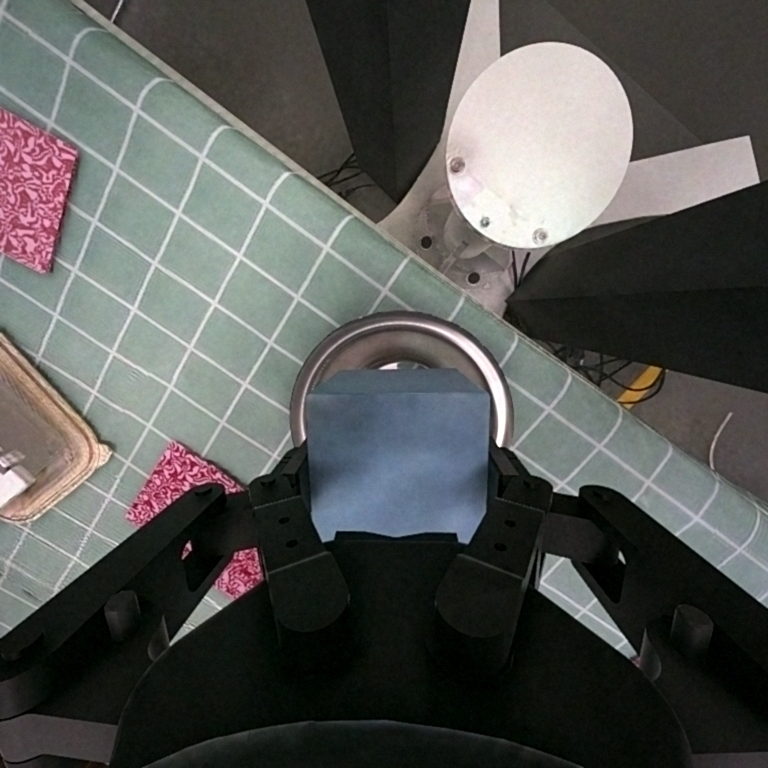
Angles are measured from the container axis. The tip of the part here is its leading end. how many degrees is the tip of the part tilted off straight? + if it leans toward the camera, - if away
-3°
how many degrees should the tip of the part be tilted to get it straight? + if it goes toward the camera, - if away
+3°
